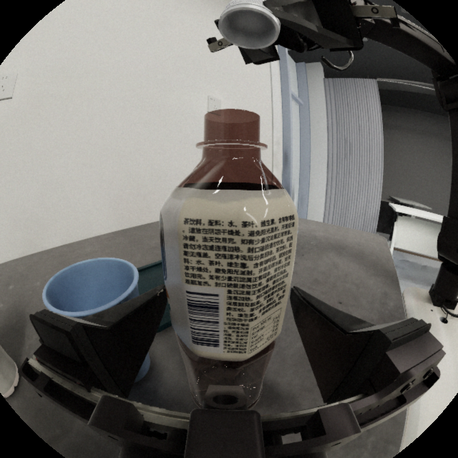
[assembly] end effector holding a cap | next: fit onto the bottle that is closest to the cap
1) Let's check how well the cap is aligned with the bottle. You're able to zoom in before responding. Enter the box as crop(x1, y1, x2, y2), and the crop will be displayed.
crop(130, 0, 300, 170)
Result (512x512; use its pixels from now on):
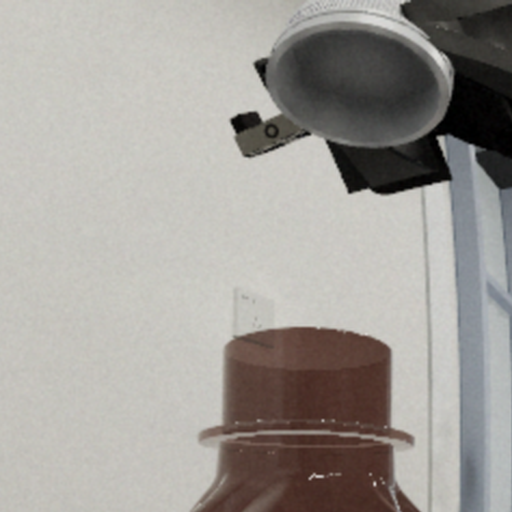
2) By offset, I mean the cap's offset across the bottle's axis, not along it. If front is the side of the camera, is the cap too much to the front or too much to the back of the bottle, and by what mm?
Too much to the front, 2.3 mm.
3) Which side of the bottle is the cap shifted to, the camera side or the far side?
The camera side, 2.3 mm.
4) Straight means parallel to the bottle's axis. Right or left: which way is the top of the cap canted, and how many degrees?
Right, 10.0 degrees
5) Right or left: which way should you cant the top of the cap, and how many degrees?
Left, 10.0 degrees
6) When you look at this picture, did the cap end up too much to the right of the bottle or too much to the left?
right
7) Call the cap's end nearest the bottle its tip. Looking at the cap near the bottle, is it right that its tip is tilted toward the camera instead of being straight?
Yes
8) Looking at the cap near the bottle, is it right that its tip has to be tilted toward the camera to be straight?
No
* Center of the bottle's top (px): [307, 350]
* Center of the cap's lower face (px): [356, 89]
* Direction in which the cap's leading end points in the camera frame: [-0.20, 0.97, 0.11]
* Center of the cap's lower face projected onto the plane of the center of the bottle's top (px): [357, 347]
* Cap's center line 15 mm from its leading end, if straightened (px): [354, 36]
